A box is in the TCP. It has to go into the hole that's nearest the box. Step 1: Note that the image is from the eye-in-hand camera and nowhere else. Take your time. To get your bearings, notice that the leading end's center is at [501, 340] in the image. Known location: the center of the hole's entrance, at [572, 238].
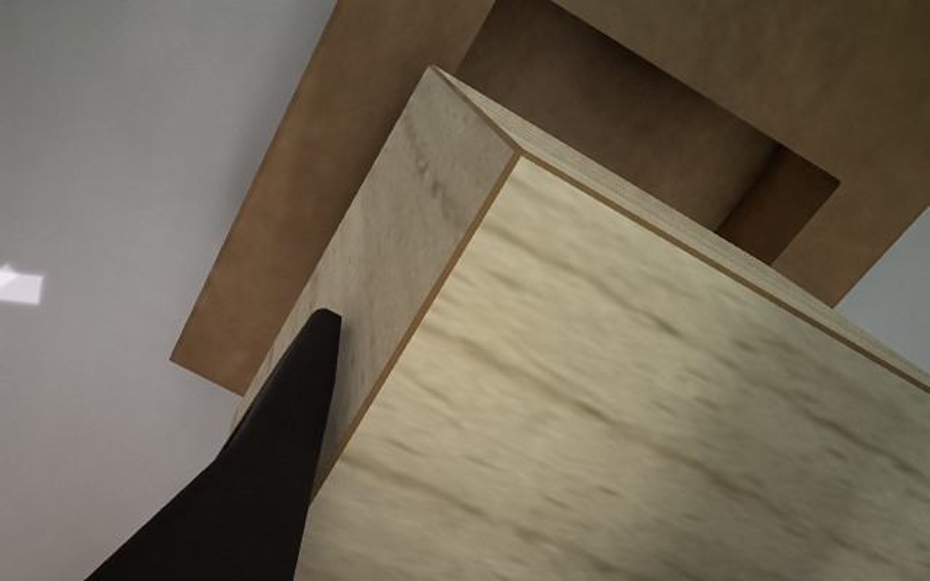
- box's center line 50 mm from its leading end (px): [558, 468]
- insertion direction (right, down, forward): [0.09, -0.46, 0.88]
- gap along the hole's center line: 29.9 mm
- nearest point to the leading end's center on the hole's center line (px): [576, 298]
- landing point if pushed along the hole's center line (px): [507, 277]
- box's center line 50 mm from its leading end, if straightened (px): [486, 501]
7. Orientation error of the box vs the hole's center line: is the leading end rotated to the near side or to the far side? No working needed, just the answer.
far side
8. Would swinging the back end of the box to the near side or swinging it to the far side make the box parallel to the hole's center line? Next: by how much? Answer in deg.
far side, 7 deg
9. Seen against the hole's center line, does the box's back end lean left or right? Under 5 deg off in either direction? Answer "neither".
right
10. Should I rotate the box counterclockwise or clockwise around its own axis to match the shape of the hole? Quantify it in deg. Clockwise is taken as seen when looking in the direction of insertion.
counterclockwise, 1 deg
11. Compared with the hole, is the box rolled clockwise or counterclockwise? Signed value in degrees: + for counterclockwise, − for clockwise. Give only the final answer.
-1
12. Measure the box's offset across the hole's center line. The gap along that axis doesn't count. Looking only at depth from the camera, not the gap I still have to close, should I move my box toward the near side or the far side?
Toward the near side.
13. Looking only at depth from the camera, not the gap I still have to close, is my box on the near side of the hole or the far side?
It's on the far side.
